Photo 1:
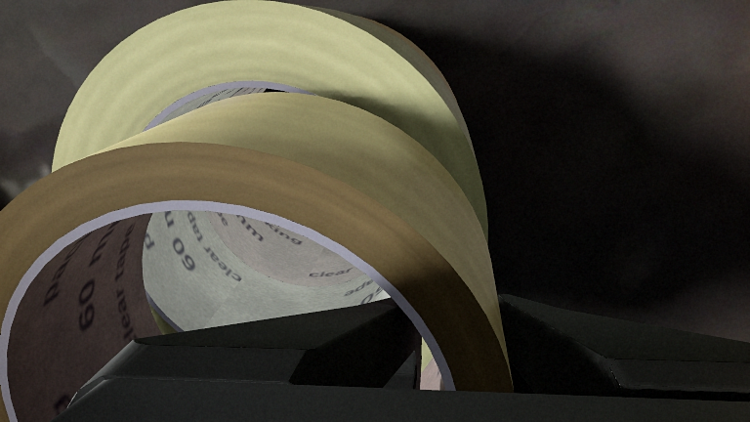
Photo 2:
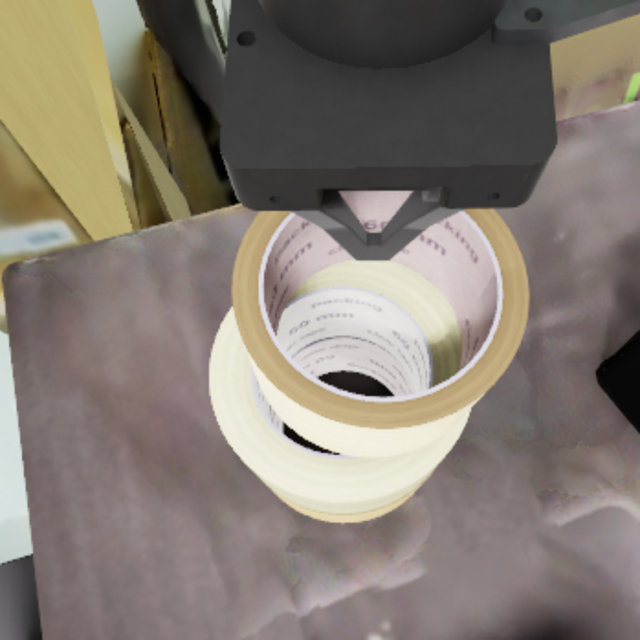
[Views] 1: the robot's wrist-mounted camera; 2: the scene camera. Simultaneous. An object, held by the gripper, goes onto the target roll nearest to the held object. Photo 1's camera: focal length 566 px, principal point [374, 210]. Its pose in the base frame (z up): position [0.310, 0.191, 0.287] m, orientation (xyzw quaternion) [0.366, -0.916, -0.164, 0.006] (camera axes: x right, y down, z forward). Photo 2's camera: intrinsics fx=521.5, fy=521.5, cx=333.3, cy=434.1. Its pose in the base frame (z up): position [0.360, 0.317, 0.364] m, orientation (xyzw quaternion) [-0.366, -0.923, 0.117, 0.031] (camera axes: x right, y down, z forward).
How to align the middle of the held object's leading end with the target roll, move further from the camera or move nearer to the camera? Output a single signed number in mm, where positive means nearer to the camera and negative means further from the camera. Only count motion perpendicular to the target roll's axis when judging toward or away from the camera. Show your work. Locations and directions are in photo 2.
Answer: Photo 2: leading end at [369, 342], target roll at [341, 368]
Photo 1: leading end at [292, 291], target roll at [261, 237]
Let g be the gap along the axis, d the offset away from photo 2's camera, and s the offset to the right in photo 2
s ≈ 11.2 mm
In photo 2 it looks 10.3 mm out along the axis: 0.36 g + 0.93 d - 0.07 s = 10.3
In photo 1 it looks 5.5 mm out along the axis: 0.45 g - 0.61 d + 0.65 s = 5.5
Solving: g = 8.0 mm, d = 8.8 mm
=> 8.8
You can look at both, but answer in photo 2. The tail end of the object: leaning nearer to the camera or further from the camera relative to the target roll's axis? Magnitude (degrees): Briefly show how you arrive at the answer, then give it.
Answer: If it were straight, the object would be seen about 24° from end-on
It's seen about 24° from end-on
Its tail end leans 24 - 24 = 0°
=> 0 degrees
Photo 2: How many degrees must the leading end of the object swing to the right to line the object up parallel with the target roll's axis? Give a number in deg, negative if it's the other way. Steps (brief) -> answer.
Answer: Leading end at [369, 342]
30 mm back along its center line: [376, 308]
If it were straight, that would be at [372, 307]
The difference has a component of 3.6 px to the right
At about 2.84 px/mm, that's 3.6 / 2.84 = 1.3 mm
Its tail end leans asin(1.3 / 30) = 2° that way, so its leading end points to the left
=> 2
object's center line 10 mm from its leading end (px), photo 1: [281, 313]
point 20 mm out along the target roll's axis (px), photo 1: [234, 269]
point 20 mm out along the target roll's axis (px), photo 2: [340, 349]
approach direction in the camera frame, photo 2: [0.03, 0.24, 0.97]
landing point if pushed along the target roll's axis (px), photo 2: [368, 349]
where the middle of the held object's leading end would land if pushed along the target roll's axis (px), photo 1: [299, 278]
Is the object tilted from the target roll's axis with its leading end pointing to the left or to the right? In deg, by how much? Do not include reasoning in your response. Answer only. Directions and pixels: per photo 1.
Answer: 0 degrees
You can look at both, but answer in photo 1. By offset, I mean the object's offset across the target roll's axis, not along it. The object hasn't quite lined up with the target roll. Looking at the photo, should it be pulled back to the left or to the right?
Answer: It should be pulled back to the left.
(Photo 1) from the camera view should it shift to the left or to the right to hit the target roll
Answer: to the left
